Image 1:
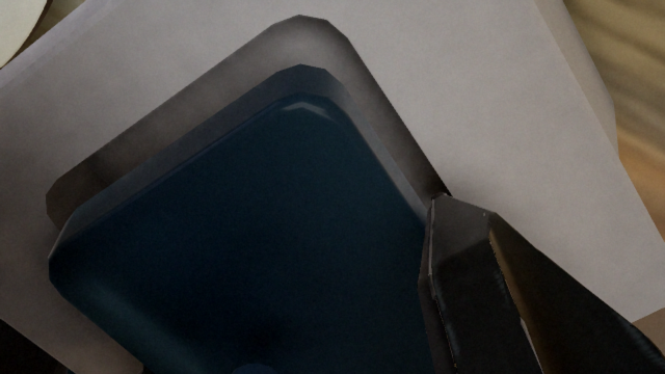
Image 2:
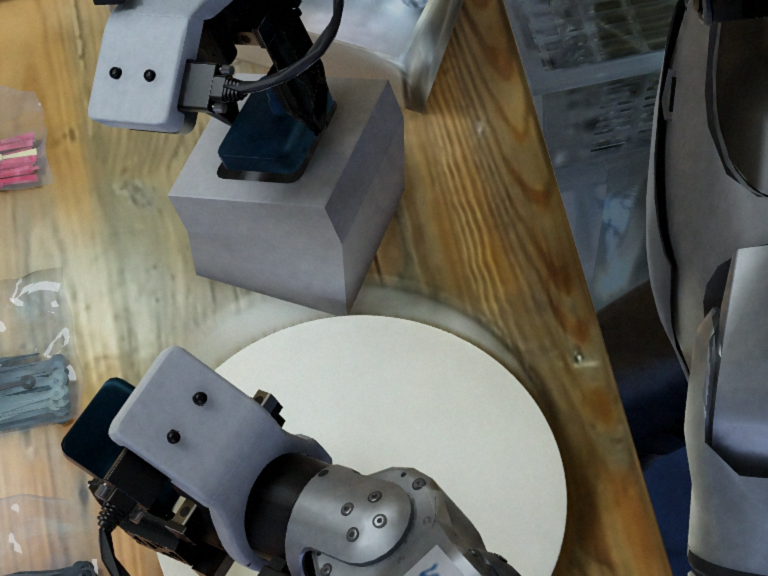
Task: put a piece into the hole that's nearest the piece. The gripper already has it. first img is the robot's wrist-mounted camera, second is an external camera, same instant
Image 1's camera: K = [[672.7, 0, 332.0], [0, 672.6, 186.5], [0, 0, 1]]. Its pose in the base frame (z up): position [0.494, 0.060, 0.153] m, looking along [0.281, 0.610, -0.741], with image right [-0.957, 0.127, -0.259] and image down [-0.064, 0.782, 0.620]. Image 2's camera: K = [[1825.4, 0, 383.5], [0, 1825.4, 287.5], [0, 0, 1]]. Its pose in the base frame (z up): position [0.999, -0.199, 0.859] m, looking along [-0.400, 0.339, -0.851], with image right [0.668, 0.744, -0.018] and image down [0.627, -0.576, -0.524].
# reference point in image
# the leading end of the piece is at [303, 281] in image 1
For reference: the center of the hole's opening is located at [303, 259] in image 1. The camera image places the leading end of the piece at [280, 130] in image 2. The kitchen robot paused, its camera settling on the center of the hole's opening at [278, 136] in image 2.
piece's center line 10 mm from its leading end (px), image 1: [304, 326]
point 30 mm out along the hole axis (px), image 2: [259, 95]
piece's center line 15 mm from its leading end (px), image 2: [270, 110]
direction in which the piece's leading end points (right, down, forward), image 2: [0.32, 0.63, 0.71]
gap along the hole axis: 2.6 mm
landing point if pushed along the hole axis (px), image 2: [282, 133]
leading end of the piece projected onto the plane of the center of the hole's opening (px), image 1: [303, 271]
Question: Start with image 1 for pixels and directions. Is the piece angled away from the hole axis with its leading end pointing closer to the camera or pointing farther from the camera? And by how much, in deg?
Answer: 1° farther
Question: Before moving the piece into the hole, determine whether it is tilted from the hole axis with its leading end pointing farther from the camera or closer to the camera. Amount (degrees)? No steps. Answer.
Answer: 1° farther
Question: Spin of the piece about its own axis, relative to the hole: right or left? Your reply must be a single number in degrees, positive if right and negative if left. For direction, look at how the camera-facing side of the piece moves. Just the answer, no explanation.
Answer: 1
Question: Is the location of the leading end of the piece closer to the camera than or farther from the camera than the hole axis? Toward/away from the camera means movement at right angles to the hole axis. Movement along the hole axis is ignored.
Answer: farther
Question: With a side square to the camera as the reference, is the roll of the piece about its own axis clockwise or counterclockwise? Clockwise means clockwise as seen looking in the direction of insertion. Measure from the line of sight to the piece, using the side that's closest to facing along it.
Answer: counterclockwise
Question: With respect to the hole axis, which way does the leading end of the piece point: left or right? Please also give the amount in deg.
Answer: 0°
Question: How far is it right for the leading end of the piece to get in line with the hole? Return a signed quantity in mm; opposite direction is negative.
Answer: 0.1
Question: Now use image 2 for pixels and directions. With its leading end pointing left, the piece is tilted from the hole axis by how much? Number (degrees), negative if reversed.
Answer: -1
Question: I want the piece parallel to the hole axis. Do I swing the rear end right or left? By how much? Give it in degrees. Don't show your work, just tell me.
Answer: 1° right
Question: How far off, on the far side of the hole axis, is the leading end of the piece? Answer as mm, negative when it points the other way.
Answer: 0.5
